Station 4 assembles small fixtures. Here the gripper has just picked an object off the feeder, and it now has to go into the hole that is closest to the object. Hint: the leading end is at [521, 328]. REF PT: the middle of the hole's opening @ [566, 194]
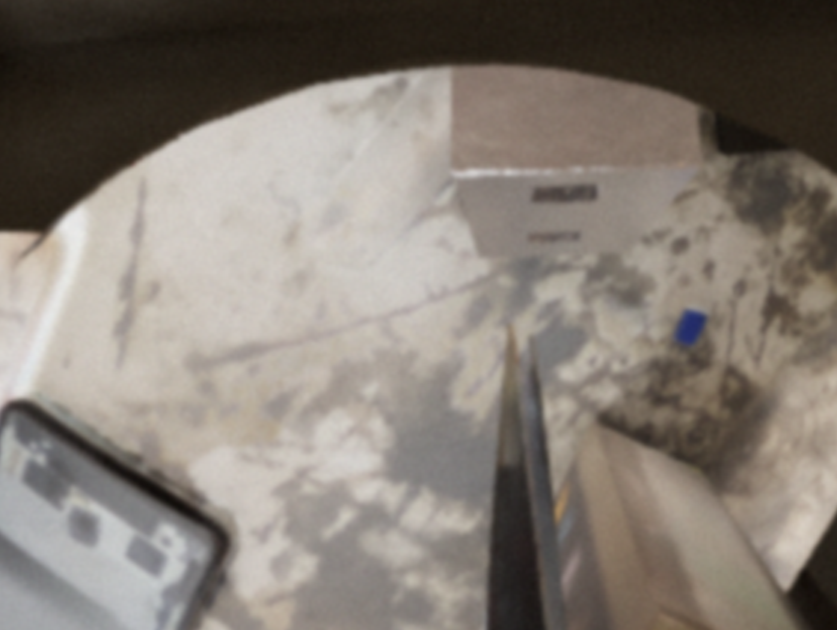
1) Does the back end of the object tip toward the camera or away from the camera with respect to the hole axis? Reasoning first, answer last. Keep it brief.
If it were straight, the object would be seen about 86° from end-on
It's seen about 78° from end-on
Its back end leans 86 - 78 = 8° toward the camera, so its leading end points away from the camera
=> Toward
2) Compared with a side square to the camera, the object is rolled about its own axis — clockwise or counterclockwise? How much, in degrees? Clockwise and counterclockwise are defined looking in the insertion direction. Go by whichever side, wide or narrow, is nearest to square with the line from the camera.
Counterclockwise, 21°
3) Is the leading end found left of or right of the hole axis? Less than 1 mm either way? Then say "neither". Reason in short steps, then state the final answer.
Leading end at [521, 328], hole at [566, 194]
Gap along the axis ≈ 17.8 mm
Pushed straight in, it lands at [517, 196]
Its miss has a component of 49.2 px left
Scale that way ≈ 7.42 px/mm
Offset = 49.2 / 7.42 = 6.6 mm
=> Left
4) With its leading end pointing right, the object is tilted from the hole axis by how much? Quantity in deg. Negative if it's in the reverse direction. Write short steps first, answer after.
Leading end at [521, 328]
30 mm back along its center line: [525, 559]
If it were straight, that would be at [525, 554]
The difference has a component of 0.8 px right
At about 8.07 px/mm, that's 0.8 / 8.07 = 0.1 mm
Its back end leans asin(0.1 / 30) = 0° that way
=> 0
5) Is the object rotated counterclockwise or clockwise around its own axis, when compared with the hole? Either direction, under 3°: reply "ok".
Counterclockwise
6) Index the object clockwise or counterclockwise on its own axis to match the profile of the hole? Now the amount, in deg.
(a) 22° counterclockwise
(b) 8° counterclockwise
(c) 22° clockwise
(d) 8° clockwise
c
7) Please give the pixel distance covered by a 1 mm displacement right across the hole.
7.4
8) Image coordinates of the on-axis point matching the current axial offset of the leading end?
[572, 326]
